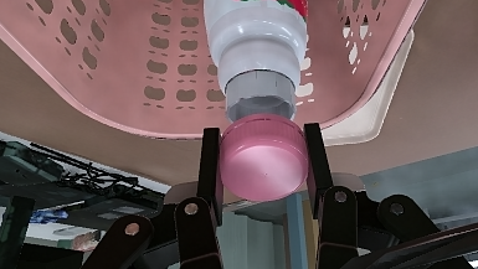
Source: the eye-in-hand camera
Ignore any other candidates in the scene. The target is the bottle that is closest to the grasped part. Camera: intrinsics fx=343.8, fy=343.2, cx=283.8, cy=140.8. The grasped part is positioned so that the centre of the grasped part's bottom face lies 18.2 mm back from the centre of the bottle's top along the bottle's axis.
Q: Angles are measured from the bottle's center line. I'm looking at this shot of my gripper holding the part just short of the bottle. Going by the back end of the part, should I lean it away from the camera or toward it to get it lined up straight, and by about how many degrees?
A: Away from the camera, 23°
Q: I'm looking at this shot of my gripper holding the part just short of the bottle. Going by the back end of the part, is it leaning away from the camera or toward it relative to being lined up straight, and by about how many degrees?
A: Toward the camera, 23°
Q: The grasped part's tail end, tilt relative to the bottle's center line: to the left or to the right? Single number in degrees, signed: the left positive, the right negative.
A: -1
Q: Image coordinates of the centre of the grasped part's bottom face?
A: [263, 148]
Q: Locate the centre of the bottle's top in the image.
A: [261, 114]
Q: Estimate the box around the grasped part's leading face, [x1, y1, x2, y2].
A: [219, 113, 306, 178]
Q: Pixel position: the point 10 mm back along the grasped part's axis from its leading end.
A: [264, 163]
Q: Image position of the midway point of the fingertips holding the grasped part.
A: [262, 139]
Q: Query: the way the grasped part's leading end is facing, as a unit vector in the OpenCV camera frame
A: [-0.09, -0.65, 0.75]
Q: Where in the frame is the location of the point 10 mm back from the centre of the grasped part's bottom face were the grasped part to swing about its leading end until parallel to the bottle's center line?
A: [264, 168]
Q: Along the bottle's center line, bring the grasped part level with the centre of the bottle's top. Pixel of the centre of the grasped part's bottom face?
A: [261, 114]
